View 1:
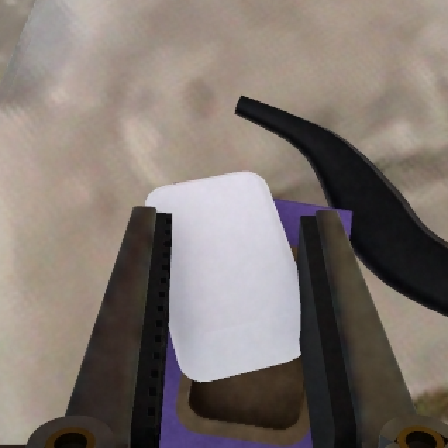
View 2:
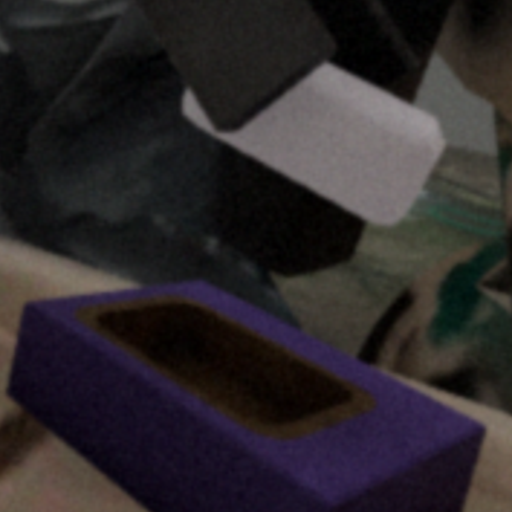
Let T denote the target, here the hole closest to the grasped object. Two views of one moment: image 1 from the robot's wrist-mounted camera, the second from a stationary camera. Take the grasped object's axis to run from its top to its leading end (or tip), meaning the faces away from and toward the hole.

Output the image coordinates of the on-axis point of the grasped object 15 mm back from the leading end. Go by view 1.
x=226, y=251
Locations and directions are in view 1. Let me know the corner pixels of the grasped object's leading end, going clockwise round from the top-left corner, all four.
x=145, y=228, x=255, y=206, x=308, y=360, x=186, y=390
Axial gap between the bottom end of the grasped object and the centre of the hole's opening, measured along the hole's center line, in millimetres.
33.8 mm
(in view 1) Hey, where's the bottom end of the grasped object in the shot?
x=223, y=291
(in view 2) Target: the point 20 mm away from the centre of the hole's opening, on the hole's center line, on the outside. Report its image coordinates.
x=247, y=241
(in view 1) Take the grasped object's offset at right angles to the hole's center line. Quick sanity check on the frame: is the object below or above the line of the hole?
Above
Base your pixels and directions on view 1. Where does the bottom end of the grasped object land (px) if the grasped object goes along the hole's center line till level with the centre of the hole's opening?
x=220, y=332
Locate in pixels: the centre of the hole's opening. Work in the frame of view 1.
x=255, y=336
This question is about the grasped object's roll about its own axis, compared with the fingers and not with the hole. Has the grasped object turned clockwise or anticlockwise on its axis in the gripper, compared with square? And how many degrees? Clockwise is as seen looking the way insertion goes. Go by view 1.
Anticlockwise, 15 degrees
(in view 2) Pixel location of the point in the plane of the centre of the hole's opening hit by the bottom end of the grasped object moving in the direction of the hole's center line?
x=249, y=346
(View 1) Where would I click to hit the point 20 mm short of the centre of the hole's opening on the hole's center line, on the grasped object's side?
x=260, y=313
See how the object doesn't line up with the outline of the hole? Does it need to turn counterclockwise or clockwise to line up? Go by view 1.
clockwise
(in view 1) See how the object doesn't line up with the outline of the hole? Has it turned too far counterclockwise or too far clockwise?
counterclockwise
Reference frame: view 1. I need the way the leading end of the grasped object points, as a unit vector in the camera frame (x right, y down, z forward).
[-0.11, 0.66, 0.74]
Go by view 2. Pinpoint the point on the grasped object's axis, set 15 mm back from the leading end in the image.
x=335, y=82
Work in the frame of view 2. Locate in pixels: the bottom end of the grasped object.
x=294, y=161
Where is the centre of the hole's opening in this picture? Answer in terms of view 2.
x=220, y=354
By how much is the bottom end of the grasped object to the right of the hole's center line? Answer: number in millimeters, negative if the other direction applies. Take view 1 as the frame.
-8.4
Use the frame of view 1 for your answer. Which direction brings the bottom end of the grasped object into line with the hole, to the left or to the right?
Right
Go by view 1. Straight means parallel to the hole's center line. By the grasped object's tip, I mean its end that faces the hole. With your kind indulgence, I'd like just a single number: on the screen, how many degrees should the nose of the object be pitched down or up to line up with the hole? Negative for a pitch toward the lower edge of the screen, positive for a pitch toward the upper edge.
+15°
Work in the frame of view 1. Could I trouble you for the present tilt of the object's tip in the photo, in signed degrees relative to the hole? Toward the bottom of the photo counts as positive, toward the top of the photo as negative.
+15°
